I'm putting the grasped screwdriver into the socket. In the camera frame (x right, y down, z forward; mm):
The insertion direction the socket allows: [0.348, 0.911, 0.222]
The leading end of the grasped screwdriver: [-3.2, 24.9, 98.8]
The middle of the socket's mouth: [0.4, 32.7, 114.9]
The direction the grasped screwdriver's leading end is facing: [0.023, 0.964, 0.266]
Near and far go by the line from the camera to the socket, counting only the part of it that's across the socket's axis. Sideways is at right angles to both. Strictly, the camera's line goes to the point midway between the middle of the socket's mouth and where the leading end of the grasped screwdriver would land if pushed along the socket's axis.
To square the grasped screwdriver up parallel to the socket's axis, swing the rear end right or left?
left

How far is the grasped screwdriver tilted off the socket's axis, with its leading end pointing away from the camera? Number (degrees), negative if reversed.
+6

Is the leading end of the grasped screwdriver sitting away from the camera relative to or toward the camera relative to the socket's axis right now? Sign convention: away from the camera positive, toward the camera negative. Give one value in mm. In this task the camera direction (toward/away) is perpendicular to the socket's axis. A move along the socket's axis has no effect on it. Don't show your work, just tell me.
-14
